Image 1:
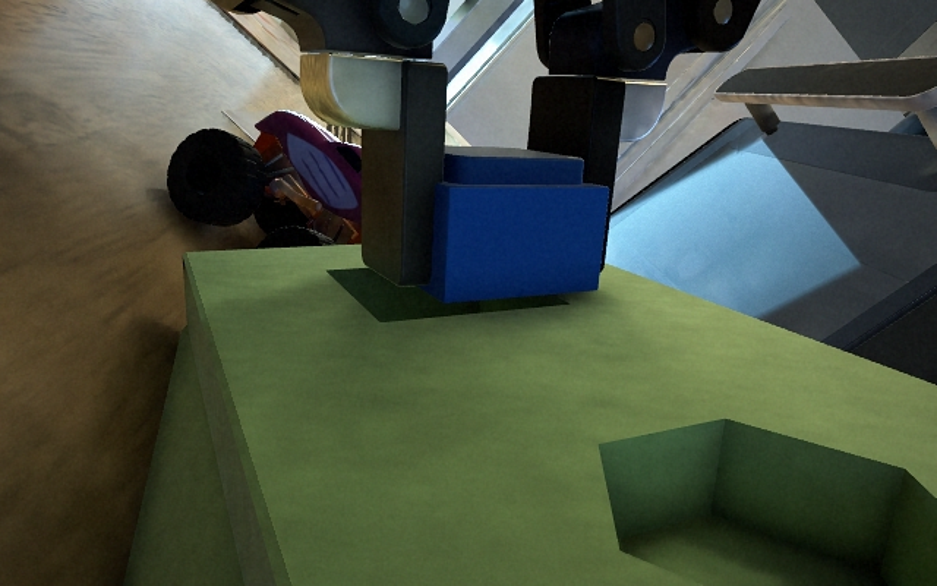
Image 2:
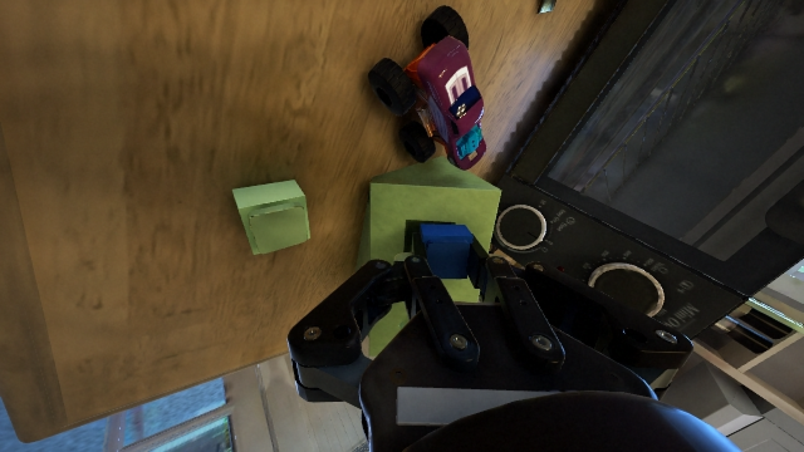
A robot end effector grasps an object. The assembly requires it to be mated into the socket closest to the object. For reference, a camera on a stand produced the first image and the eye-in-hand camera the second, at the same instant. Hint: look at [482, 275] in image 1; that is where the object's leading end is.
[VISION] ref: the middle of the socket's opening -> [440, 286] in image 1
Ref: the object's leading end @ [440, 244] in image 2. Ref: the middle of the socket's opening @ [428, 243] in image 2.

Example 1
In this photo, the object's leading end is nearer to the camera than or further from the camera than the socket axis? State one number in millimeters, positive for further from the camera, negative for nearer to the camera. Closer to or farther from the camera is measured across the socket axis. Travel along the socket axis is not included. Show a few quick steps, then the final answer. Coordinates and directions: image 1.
Image 1: leading end at [482, 275], socket at [440, 286]
Image 2: leading end at [440, 244], socket at [428, 243]
Let g be the gap along the axis, d the offset away from image 1's camera, and s the offset to the right in image 1
s ≈ 8.0 mm
In image 1 it looks 2.5 mm out along the axis: 0.97 g + 0.26 d - 0.01 s = 2.5
In image 2 it looks 2.8 mm out along the axis: 0.45 g - 0.66 d + 0.6 s = 2.8
Solving: g = 1.6 mm, d = 4.1 mm
So: +4.1

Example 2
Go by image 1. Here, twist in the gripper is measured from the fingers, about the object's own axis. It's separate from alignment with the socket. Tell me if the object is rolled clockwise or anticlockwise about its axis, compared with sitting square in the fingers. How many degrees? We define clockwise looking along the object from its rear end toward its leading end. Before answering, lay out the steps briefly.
Across its leading end, its midline runs from [406, 280] to [550, 270]
Square in the fingers, that would run from [406, 280] to [550, 270]
So it's rolled about 0°
So: 0°

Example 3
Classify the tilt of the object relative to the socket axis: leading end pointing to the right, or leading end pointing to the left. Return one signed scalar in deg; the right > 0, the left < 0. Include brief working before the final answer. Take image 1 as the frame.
Leading end at [482, 275]
20 mm back along its center line: [489, 172]
If it were straight, that would be at [487, 172]
The difference has a component of 1.5 px to the right
At about 5.3 px/mm, that's 1.5 / 5.3 = 0.3 mm
Its rear end leans asin(0.3 / 20) = 1° that way, so its leading end points to the left
So: -1

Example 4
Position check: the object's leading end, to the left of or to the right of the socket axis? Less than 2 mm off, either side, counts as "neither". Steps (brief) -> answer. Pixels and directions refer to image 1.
Leading end at [482, 275], socket at [440, 286]
Gap along the axis ≈ 1.5 mm
Pushed straight in, it lands at [482, 282]
Its miss has a component of 41.4 px to the right
Scale that way ≈ 5.16 px/mm
Offset = 41.4 / 5.16 = 8.0 mm
So: Right
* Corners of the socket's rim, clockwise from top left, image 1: [325, 270], [482, 260], [571, 304], [380, 322]
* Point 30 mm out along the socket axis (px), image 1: [446, 124]
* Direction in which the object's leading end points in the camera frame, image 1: [-0.06, 0.96, 0.26]
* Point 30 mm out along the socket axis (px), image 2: [433, 264]
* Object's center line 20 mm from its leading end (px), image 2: [446, 258]
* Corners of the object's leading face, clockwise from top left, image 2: [420, 223], [465, 224], [460, 264], [418, 263]
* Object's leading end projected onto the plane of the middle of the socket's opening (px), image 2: [440, 243]

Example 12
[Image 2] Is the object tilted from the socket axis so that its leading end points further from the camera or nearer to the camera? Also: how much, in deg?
0°

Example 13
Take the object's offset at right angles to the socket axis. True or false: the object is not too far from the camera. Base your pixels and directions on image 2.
False

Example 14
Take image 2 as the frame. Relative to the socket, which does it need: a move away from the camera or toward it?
toward
